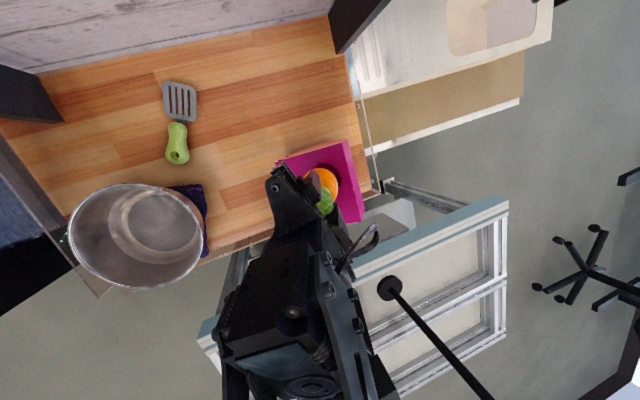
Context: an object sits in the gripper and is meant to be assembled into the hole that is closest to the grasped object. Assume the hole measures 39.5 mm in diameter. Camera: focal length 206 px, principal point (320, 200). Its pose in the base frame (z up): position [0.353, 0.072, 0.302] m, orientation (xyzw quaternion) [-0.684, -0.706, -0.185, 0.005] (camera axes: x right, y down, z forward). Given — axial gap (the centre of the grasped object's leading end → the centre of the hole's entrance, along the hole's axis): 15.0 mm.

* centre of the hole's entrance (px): (324, 180)
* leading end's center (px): (319, 184)
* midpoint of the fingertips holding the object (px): (318, 195)
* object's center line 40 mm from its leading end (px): (317, 203)
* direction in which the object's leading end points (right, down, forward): [0.05, -0.50, 0.86]
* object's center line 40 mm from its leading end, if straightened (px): (307, 197)
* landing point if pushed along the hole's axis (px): (323, 180)
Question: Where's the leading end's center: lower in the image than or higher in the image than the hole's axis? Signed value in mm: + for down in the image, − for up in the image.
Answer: 0.2
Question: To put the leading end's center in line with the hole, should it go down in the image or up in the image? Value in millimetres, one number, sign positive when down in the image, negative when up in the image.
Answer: -0.2
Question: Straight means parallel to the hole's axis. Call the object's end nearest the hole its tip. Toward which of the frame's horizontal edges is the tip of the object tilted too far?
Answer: Toward the top edge
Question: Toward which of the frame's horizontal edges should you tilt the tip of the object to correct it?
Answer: Toward the bottom edge
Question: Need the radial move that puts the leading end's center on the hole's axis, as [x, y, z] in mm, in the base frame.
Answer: [-0.2, 0.5, 0.3]
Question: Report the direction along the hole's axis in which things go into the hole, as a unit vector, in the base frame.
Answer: [-0.15, 0.51, -0.85]
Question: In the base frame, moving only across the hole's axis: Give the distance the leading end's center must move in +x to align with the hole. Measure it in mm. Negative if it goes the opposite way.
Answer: -0.2
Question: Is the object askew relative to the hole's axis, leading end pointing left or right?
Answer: left
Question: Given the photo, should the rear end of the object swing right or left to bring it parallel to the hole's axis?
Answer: left
